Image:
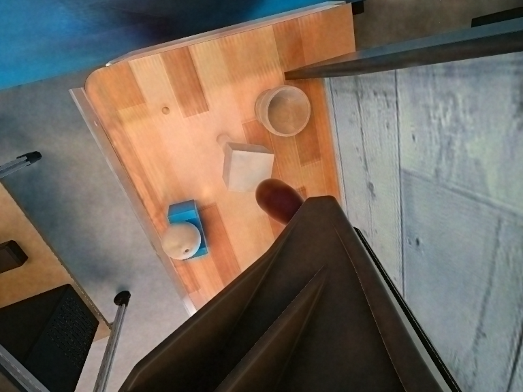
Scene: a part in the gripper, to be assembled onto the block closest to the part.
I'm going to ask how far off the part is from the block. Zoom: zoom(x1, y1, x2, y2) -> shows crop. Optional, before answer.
zoom(200, 140, 320, 260)
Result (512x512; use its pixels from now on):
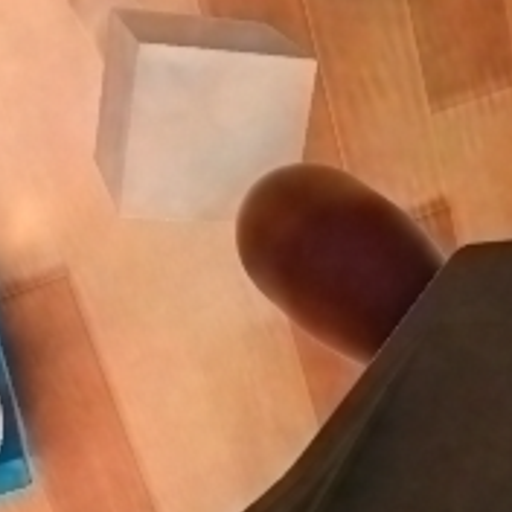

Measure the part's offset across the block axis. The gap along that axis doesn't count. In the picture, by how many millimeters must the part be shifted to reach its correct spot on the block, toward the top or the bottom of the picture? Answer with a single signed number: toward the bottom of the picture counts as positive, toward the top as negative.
-2.3 mm

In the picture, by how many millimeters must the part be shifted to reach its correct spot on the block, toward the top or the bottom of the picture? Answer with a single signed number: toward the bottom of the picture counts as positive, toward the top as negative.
-2.3 mm

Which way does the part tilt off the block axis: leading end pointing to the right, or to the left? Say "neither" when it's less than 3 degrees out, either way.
left

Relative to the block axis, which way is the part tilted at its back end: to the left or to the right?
right

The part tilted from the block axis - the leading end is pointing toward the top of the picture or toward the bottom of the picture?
down
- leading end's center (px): (290, 220)
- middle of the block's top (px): (218, 138)
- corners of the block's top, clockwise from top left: (137, 40), (320, 58), (292, 227), (117, 218)
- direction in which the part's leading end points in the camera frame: [-0.33, -0.30, 0.90]
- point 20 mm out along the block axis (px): (251, 179)
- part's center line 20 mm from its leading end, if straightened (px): (339, 280)
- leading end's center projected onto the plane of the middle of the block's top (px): (234, 152)
